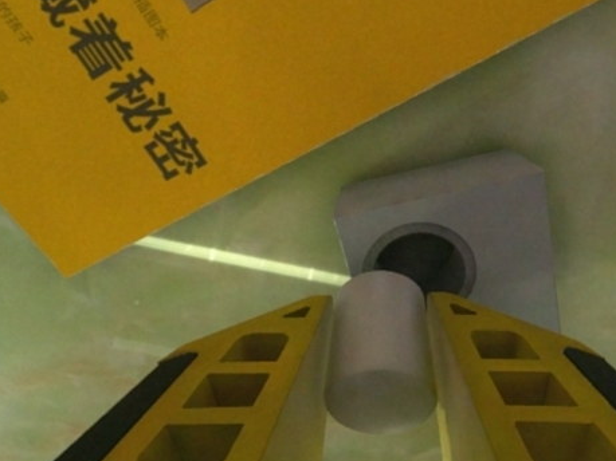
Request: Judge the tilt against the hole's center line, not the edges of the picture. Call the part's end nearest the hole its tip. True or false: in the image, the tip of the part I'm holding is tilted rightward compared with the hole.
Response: True
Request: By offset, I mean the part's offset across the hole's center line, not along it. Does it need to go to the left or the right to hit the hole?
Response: right
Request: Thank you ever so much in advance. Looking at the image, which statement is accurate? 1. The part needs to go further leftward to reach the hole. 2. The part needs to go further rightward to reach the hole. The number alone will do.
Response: 2
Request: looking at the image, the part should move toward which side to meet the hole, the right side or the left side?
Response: the right side
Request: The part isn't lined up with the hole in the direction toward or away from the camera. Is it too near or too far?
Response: Too far
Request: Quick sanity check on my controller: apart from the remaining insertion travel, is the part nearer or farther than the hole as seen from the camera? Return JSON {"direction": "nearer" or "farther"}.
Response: {"direction": "farther"}
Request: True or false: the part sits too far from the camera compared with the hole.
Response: True
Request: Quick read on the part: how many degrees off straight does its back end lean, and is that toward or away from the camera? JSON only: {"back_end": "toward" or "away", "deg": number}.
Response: {"back_end": "away", "deg": 11}
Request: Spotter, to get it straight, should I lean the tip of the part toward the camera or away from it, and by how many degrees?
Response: Away from the camera, 11°
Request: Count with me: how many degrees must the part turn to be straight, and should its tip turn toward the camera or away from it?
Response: 11 degrees, away from the camera.
